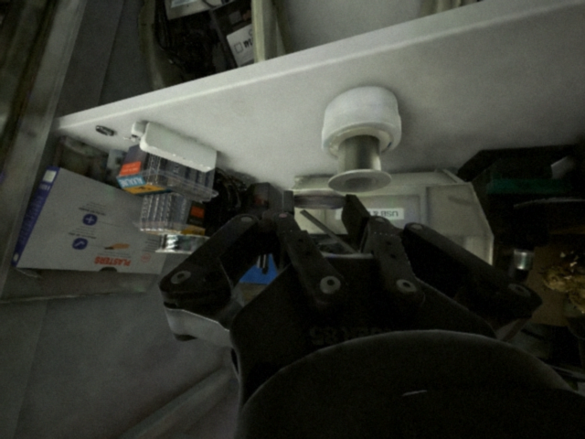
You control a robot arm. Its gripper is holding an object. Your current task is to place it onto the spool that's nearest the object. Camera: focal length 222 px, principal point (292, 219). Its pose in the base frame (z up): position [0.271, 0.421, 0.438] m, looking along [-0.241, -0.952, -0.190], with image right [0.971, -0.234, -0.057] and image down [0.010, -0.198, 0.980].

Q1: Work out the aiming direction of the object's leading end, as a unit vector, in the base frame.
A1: [0.01, 0.15, -0.99]

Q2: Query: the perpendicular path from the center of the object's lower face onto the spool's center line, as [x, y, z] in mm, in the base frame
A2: [29.5, 2.1, 0.0]

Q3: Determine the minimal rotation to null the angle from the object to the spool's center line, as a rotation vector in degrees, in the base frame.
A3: [-9, 1, 0]

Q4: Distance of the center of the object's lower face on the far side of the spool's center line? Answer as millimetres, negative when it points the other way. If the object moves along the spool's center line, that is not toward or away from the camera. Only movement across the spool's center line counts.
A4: +3

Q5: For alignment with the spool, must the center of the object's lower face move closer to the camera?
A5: yes

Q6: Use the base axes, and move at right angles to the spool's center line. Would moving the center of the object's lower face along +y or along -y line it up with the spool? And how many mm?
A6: +y, 2 mm

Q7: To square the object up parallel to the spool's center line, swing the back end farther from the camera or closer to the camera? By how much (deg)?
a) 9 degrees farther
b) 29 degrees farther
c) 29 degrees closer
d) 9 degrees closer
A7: d

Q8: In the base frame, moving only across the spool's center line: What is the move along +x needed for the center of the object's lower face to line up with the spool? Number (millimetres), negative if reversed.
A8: +30

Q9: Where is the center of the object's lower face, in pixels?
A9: (318, 192)

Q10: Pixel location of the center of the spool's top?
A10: (358, 183)

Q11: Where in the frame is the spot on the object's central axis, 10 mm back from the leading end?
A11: (317, 205)

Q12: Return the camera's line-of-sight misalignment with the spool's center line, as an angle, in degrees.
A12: 70 degrees

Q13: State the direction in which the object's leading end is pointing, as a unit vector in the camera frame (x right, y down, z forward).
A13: [0.03, -1.00, 0.04]

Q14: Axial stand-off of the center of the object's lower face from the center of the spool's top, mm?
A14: 6 mm

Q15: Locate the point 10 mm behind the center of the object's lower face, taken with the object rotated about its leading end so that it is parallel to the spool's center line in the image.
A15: (317, 205)

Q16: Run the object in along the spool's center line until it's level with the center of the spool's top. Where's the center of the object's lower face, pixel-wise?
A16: (318, 185)

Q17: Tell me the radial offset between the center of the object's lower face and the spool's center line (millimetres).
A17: 30 mm
